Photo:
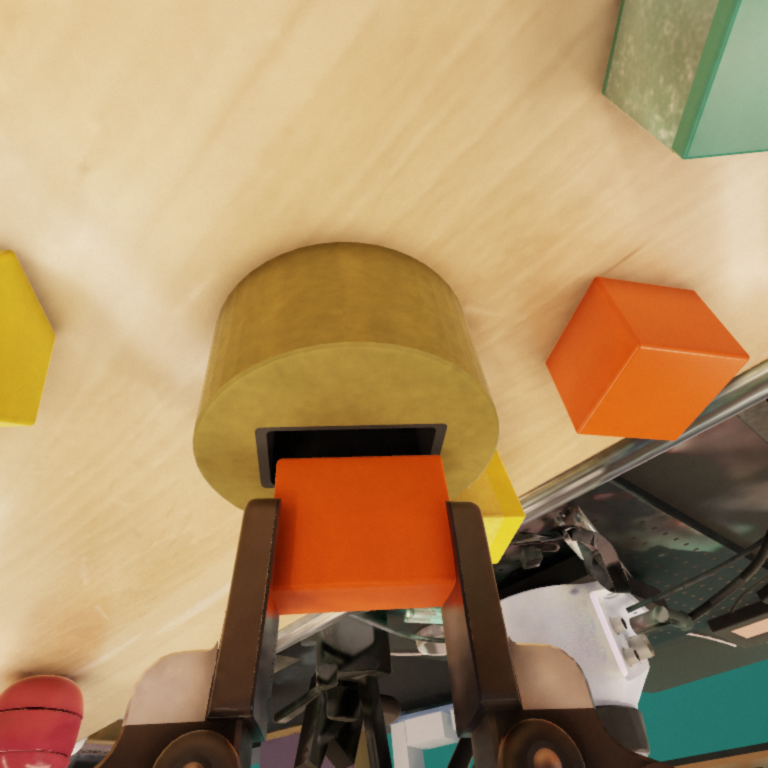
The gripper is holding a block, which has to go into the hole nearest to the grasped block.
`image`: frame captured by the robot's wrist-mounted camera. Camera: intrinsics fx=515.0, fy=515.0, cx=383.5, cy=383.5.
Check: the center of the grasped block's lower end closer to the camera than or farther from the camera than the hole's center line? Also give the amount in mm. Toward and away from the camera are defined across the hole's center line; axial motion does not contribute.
farther, 2.1 mm
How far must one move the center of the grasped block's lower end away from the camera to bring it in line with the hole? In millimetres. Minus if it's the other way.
-2.1
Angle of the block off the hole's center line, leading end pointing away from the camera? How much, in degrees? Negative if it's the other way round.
1
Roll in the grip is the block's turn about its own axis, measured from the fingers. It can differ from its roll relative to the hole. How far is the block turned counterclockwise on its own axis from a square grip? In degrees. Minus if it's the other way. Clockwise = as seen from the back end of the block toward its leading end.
2
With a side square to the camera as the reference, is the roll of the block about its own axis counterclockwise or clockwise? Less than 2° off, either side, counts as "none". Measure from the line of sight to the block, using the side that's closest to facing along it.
clockwise
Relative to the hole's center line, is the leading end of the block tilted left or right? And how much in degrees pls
right, 1°
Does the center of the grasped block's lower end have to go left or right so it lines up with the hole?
left
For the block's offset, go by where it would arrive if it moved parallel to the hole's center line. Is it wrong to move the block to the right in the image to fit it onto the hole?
Yes
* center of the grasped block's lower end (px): (358, 479)
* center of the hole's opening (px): (350, 457)
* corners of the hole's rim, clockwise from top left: (264, 431), (436, 427), (424, 479), (271, 485)
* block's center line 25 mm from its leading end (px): (363, 583)
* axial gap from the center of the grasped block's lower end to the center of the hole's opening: 5.0 mm
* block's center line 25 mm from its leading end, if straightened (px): (366, 584)
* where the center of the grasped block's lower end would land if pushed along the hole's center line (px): (357, 462)
